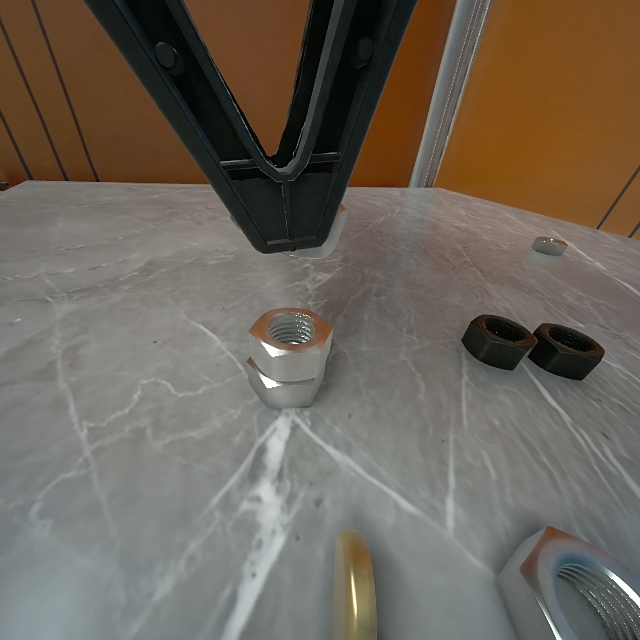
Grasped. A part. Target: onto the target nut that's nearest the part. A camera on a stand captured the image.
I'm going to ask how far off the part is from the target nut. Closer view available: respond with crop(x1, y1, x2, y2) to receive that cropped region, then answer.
crop(150, 140, 380, 370)
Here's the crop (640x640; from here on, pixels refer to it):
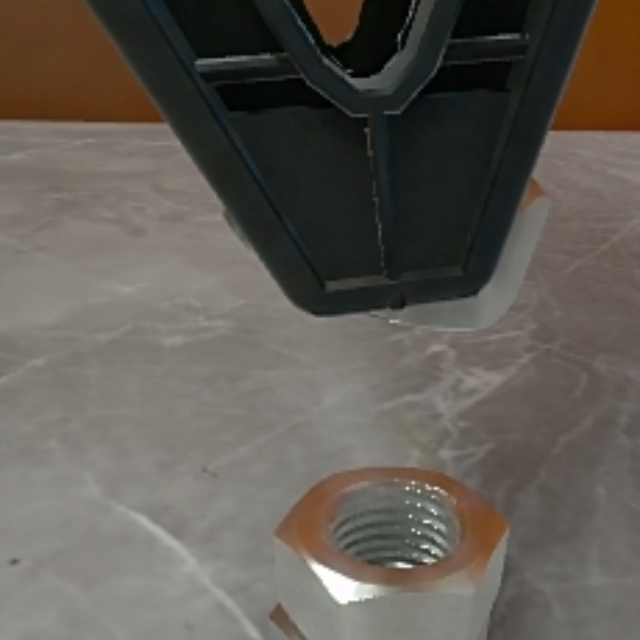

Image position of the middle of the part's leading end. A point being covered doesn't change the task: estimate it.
[375, 275]

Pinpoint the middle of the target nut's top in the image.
[394, 519]

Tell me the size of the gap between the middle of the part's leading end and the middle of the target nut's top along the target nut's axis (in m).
0.0271 m

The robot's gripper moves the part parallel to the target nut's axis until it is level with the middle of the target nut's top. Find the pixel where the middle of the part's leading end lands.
[371, 516]

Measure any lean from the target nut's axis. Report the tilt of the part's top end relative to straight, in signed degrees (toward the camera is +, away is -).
-2°

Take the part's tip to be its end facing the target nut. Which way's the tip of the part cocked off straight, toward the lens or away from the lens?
Toward
